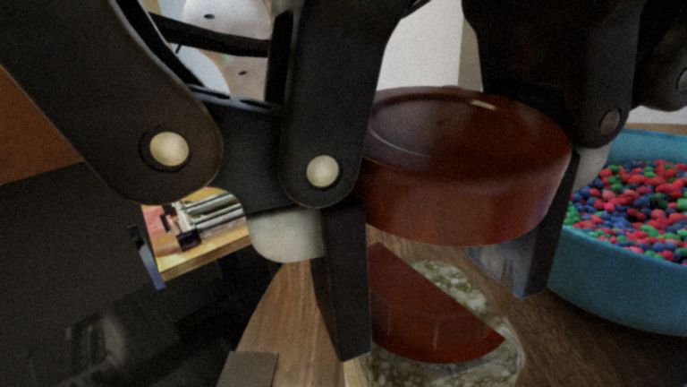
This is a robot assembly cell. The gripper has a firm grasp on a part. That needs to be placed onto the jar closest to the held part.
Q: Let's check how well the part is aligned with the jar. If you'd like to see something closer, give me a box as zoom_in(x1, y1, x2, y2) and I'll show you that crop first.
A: zoom_in(220, 10, 590, 380)
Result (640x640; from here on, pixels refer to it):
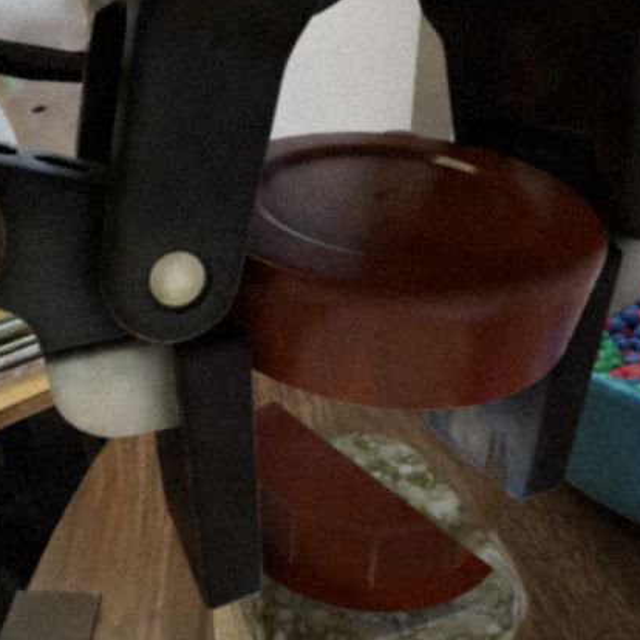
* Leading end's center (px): [367, 283]
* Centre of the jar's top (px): [359, 425]
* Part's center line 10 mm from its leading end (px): [381, 208]
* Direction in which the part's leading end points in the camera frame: [0.00, 0.82, 0.58]
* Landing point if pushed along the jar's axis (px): [355, 424]
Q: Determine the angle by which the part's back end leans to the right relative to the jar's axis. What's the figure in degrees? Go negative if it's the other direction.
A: 5
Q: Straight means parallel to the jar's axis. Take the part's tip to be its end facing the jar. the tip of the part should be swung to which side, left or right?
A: right
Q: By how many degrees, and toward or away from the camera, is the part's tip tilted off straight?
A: 5 degrees, away from the camera.
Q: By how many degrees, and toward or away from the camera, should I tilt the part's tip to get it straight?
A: 5 degrees, toward the camera.
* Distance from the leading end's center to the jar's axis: 1 mm
